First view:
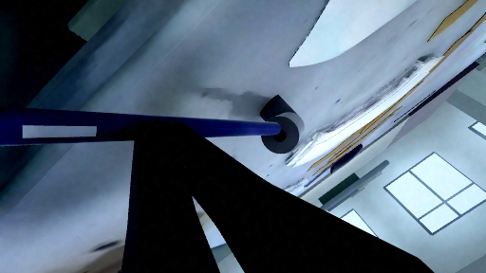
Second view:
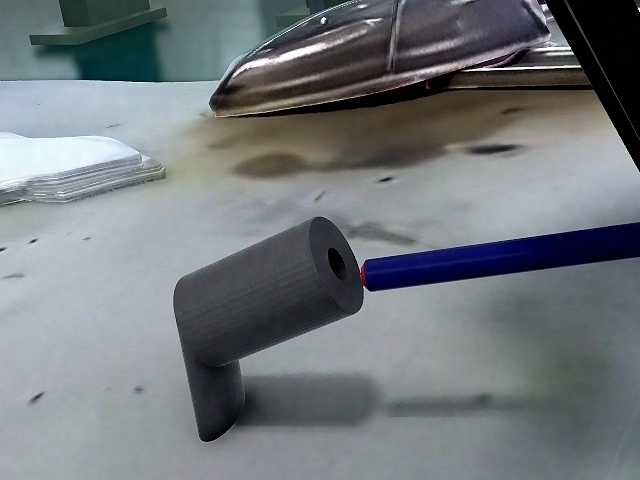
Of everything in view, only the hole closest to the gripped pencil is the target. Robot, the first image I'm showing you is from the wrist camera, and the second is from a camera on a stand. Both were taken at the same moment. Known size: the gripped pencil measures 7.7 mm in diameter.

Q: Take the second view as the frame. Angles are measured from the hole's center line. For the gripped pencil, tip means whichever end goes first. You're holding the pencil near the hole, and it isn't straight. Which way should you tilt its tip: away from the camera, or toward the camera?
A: away
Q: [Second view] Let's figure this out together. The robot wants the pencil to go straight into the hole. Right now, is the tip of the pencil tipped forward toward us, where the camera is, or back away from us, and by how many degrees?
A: Forward toward us, 11.8 degrees.
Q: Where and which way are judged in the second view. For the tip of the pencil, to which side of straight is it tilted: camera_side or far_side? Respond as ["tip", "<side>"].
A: ["tip", "camera_side"]
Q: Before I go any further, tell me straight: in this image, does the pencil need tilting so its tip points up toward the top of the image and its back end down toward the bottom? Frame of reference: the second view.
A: No
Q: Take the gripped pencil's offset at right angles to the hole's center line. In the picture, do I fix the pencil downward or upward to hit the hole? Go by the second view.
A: Fix it upward in the picture.
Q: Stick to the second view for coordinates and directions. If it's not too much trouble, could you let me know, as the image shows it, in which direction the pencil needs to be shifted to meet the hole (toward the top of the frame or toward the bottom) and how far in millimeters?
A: Toward the top of the frame, 4.8 mm
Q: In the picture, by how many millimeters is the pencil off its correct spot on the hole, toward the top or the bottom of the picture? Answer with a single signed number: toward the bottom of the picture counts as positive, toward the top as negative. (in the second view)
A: +4.8 mm
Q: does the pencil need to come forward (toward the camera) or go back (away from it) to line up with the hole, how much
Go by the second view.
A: back, 1.9 mm
